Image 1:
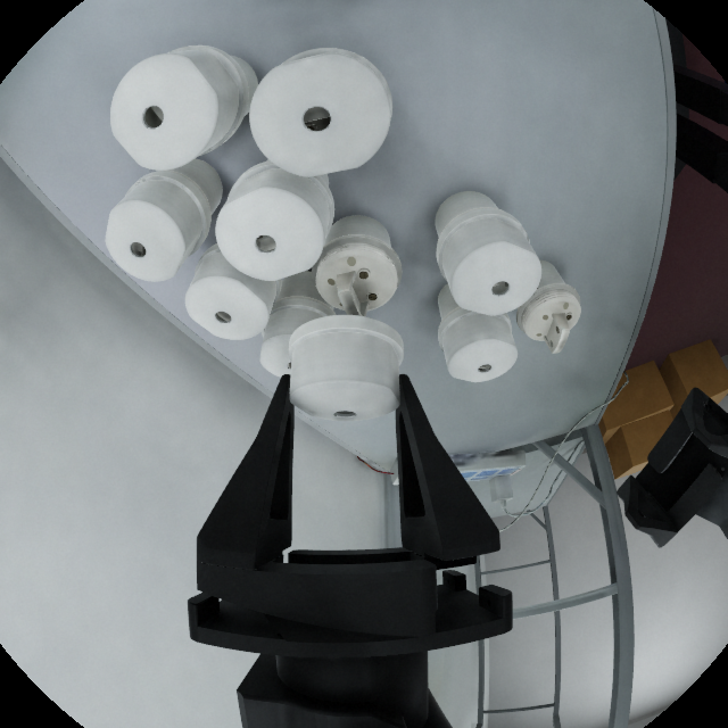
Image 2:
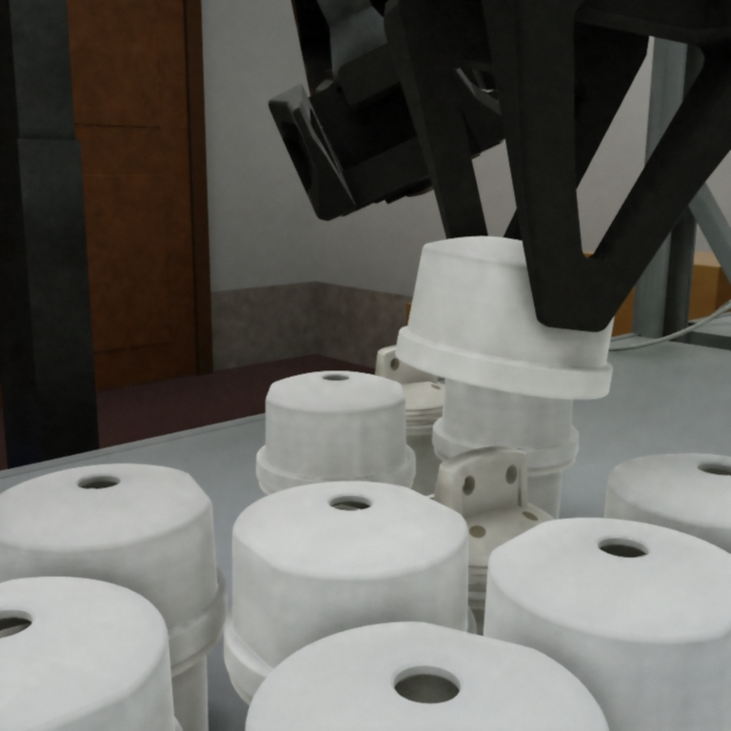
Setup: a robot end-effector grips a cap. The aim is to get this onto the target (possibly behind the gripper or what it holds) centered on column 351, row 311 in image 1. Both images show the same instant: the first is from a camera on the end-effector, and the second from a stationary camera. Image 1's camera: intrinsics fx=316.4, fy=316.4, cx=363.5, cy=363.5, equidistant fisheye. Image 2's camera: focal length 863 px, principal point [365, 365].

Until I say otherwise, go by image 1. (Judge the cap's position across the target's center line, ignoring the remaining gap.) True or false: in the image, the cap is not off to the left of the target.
False
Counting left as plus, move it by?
-2.1 mm
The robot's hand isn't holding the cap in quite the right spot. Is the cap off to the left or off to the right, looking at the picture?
It's off to the left.
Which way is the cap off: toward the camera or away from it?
Away from the camera, 2.2 mm.
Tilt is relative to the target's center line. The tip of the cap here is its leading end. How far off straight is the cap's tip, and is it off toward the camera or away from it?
9°, toward the camera
